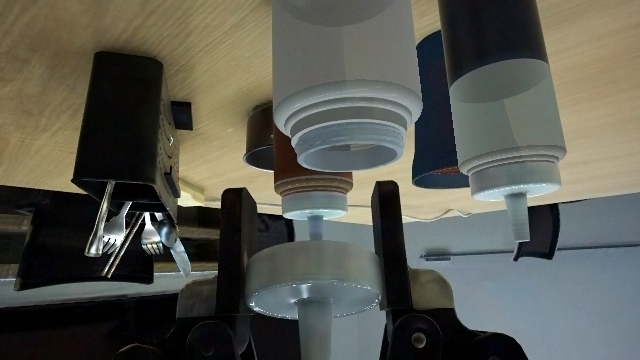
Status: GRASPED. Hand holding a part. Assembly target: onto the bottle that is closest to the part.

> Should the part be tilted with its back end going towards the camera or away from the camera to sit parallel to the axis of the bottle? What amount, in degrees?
20.4° away
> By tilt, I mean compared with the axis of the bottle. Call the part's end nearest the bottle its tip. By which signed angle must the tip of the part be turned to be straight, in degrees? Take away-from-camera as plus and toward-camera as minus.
-20.4°
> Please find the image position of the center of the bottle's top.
(349, 159)
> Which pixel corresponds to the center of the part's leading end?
(313, 267)
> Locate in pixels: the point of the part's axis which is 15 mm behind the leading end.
(315, 319)
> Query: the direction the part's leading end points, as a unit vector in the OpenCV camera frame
[-0.03, -0.83, 0.56]
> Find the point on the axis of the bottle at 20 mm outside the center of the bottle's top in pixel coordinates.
(353, 220)
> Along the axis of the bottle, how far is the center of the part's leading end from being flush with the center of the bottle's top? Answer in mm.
33 mm
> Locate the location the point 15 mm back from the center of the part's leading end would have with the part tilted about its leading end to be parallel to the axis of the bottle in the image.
(315, 320)
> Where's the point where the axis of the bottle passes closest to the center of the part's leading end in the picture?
(356, 265)
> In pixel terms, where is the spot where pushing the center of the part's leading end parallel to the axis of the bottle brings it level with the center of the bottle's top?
(309, 160)
